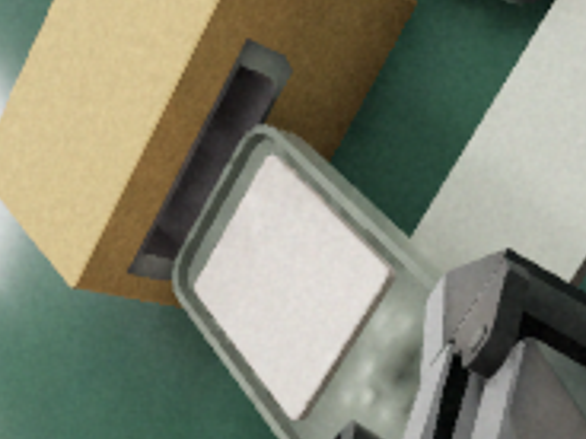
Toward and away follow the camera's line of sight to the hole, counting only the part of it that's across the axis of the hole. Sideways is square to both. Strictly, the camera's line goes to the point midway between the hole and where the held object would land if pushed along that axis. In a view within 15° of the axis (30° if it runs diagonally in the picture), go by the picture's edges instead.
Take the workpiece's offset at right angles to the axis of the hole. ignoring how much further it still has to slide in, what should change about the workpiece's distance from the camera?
make it closer

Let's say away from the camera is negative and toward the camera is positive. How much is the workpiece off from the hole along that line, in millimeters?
-10.1 mm

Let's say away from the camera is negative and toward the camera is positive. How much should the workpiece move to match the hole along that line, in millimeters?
+10.1 mm

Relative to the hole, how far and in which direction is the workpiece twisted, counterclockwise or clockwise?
It's twisted 2° counterclockwise.

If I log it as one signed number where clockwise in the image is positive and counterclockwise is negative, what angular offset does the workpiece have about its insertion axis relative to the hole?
-2°

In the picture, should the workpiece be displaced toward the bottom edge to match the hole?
No

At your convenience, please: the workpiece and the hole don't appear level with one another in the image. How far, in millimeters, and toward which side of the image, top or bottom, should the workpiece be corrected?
Toward the top, 4.3 mm

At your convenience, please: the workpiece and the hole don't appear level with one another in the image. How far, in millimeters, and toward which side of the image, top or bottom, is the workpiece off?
Toward the bottom, 4.3 mm

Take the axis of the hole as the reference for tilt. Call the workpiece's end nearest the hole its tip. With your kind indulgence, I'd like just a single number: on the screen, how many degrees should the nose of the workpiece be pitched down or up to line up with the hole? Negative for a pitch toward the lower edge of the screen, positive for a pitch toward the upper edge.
-5°

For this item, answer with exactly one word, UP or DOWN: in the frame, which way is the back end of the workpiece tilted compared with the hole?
DOWN

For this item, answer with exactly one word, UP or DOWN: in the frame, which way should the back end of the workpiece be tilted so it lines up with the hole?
UP
